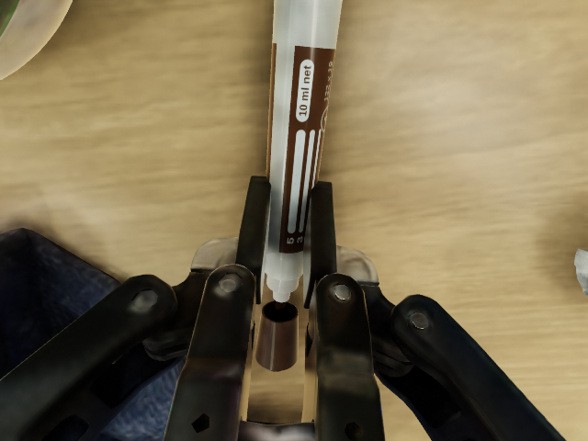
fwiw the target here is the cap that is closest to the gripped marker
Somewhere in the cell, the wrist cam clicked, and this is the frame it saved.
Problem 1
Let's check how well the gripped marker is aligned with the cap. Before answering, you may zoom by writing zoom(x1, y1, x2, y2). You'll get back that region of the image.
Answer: zoom(230, 260, 350, 380)
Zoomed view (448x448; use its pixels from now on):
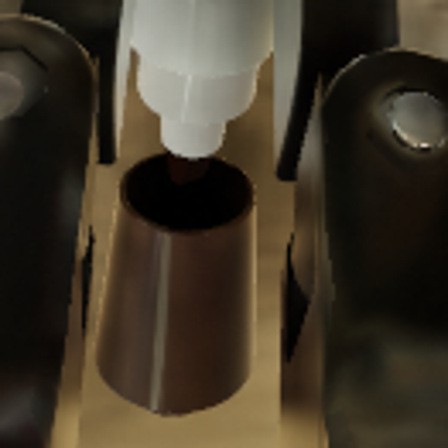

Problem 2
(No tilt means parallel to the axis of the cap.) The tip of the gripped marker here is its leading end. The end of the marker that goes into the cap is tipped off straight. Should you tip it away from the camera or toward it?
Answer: toward

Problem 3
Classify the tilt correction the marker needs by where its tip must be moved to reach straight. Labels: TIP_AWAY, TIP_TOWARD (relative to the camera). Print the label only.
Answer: TIP_TOWARD

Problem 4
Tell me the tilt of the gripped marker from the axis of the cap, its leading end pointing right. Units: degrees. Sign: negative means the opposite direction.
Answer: 0

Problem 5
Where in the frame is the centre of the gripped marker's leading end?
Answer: (190, 182)

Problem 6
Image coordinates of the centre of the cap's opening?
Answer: (187, 189)

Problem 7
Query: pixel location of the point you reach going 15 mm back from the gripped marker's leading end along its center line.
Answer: (200, 73)

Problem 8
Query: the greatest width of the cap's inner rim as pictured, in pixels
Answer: 126

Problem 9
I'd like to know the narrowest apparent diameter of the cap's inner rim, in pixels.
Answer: 76

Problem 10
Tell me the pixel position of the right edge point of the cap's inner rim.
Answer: (250, 194)

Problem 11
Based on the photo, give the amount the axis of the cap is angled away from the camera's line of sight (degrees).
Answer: 54

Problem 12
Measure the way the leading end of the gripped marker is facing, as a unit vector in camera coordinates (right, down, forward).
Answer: [-0.09, 0.88, 0.46]

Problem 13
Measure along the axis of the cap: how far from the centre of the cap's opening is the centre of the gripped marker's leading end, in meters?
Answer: 0.001 m

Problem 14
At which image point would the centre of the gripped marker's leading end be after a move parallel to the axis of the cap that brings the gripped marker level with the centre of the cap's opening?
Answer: (189, 192)
